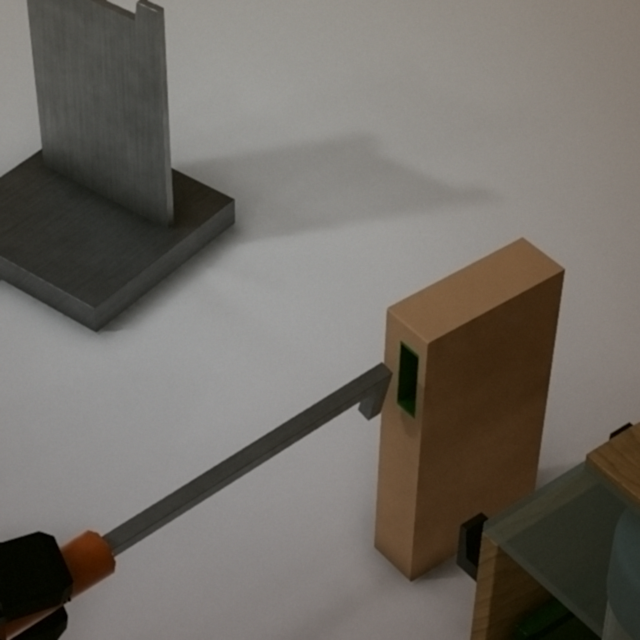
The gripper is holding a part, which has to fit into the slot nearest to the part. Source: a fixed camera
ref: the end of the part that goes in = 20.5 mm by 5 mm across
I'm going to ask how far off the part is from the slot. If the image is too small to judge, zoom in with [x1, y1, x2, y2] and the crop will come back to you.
[150, 270, 470, 590]
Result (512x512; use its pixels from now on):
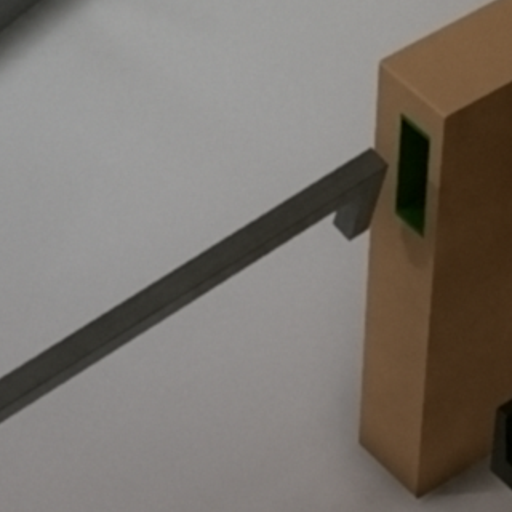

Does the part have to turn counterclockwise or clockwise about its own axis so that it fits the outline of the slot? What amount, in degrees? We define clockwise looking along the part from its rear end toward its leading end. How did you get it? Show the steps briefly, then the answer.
Across its leading end, its midline runs from x=361, y=178 to x=379, y=197
Matched to the slot, that would run from x=361, y=180 to x=380, y=195
So it's rolled about 13° clockwise
Final answer: Counterclockwise, 13 degrees

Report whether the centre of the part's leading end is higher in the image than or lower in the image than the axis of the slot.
Higher

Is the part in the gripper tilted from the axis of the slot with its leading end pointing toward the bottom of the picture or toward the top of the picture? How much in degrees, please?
Up, 3 degrees

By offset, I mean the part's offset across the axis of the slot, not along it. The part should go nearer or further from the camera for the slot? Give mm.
Nearer, 1.0 mm.

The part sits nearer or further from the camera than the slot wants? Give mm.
Further, 1.0 mm.

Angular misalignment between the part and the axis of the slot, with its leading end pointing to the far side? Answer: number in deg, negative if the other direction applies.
1

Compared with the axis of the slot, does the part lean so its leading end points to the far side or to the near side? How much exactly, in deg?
Far side, 1 degree
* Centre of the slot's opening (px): x=412, y=176
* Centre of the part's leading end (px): x=370, y=188
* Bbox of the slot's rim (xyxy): [396, 117, 429, 233]
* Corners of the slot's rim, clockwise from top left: x=401, y=117, x=429, y=141, x=422, y=233, x=396, y=209
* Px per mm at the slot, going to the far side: 2.7
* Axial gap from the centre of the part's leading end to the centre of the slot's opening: 8.2 mm
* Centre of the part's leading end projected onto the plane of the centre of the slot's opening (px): x=405, y=169
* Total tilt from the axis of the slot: 3 degrees
